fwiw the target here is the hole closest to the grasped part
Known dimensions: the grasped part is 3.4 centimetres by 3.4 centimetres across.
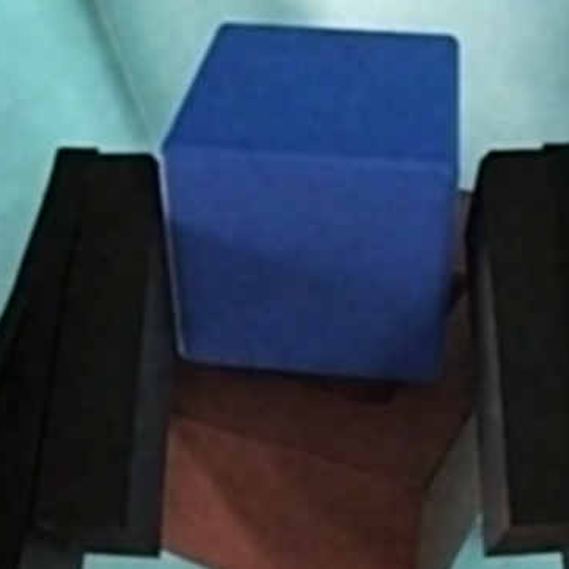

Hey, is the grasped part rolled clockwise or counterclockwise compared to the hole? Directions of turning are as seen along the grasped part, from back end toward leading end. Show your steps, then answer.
Across its leading end, its midline runs from [205, 282] to [443, 301]
Matched to the hole, that would run from [219, 258] to [435, 327]
So it's rolled about 19° counterclockwise
=> counterclockwise

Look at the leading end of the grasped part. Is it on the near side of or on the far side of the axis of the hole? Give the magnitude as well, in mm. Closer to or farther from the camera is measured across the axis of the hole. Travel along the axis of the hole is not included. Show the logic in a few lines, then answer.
Leading end at [322, 292], hole at [321, 306]
Gap along the axis ≈ 9.4 mm
Pushed straight in, it lands at [322, 345]
Its miss has a component of 39.2 px to the near side
Scale that way ≈ 3.78 px/mm
Offset = 39.2 / 3.78 = 10.4 mm
=> 10.4 mm to the near side

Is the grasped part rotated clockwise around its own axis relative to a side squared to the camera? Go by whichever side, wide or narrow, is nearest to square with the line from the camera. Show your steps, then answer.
Across its leading end, its midline runs from [205, 282] to [443, 301]
Square to the camera, that would run from [203, 291] to [442, 291]
So it's rolled about 7° clockwise
=> yes

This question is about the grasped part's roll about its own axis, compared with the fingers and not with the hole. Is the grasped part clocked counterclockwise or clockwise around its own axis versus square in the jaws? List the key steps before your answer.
Across its leading end, its midline runs from [205, 282] to [443, 301]
Square in the fingers, that would run from [203, 290] to [442, 292]
So it's rolled about 6° clockwise
=> clockwise

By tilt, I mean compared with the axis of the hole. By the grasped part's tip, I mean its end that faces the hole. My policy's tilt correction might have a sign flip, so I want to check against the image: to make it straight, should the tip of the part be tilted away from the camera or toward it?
The tip should be tilted toward the camera.

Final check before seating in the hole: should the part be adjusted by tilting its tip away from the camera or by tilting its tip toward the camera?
It should be adjusted by tilting its tip 8° toward the camera.
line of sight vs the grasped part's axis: 49°
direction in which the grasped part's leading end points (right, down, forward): [0.00, 0.90, 0.44]
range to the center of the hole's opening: 15.9 cm
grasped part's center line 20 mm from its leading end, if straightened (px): [323, 166]
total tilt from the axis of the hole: 8°
